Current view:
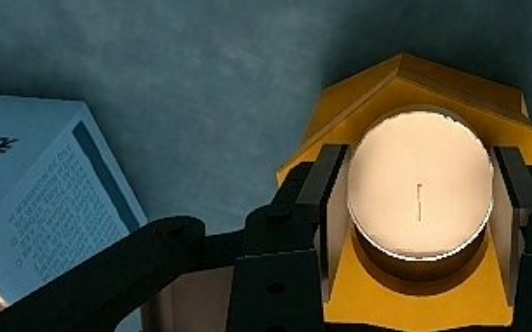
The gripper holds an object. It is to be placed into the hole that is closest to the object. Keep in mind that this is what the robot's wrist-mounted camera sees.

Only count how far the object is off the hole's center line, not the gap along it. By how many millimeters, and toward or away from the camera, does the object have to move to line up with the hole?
17 mm away from the camera.
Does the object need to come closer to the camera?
No.
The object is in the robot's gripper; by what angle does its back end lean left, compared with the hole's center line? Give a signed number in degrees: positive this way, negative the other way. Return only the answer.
0.2
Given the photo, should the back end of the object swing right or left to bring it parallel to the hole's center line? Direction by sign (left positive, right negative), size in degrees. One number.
-0.2
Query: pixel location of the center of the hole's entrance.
(420, 227)
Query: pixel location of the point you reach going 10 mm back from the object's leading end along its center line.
(420, 181)
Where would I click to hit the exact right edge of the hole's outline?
(490, 227)
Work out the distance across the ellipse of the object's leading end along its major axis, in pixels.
136
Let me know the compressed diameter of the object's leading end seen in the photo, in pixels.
135
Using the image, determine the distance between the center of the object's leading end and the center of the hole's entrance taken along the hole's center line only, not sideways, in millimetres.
5
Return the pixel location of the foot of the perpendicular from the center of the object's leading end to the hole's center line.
(420, 233)
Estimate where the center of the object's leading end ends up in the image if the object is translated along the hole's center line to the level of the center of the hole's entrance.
(420, 167)
